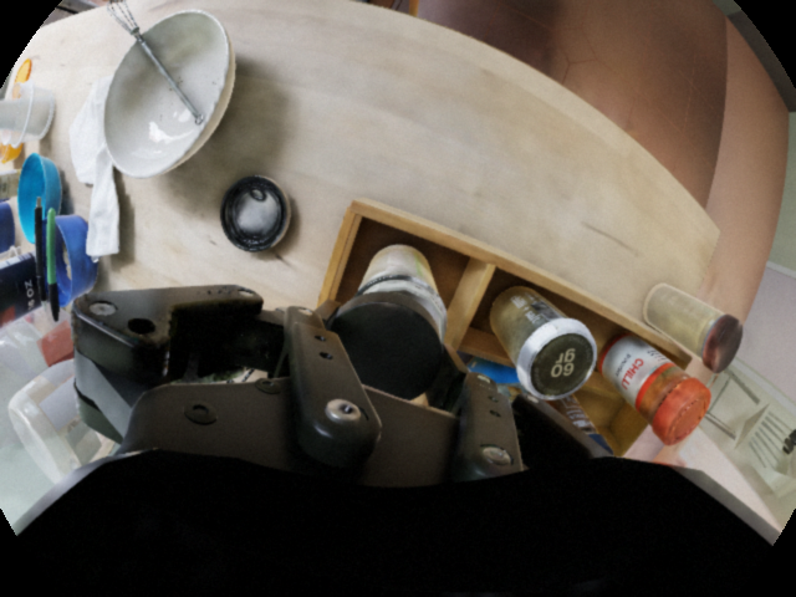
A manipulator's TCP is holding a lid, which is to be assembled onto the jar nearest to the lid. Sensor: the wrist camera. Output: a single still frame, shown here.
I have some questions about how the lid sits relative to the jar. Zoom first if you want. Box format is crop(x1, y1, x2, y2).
crop(230, 230, 470, 470)
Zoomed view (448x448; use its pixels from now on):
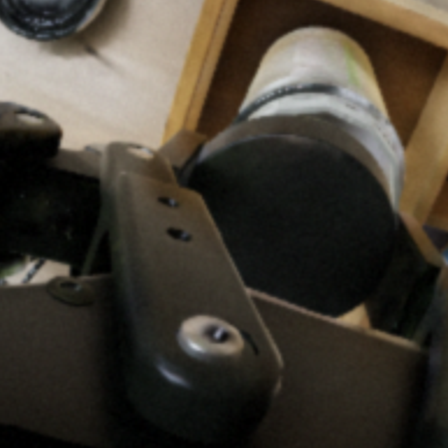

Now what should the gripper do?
Shift the lid 5 mm to the right and 4 mm toward the viewer. Then push it straight on.
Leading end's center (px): (286, 215)
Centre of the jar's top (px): (310, 192)
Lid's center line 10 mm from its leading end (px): (283, 236)
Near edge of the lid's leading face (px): (293, 114)
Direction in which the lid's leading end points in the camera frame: [0.02, -0.34, 0.94]
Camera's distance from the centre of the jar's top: 13.9 cm
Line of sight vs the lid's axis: 29 deg
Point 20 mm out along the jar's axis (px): (308, 233)
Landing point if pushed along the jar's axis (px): (287, 205)
